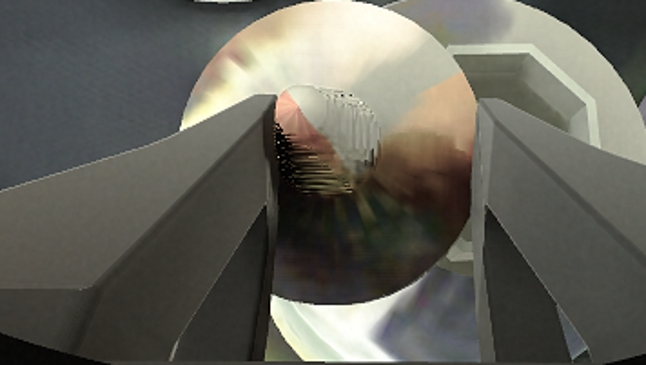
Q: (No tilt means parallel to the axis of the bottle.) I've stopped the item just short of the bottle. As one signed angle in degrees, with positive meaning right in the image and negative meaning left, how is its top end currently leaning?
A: -10°
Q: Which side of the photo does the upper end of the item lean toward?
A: The left.
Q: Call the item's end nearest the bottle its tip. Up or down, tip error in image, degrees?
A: Up 4°
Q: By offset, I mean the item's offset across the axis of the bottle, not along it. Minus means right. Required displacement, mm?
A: -22.3 mm
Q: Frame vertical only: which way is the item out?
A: Toward the bottom
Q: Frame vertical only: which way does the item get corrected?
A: Toward the top
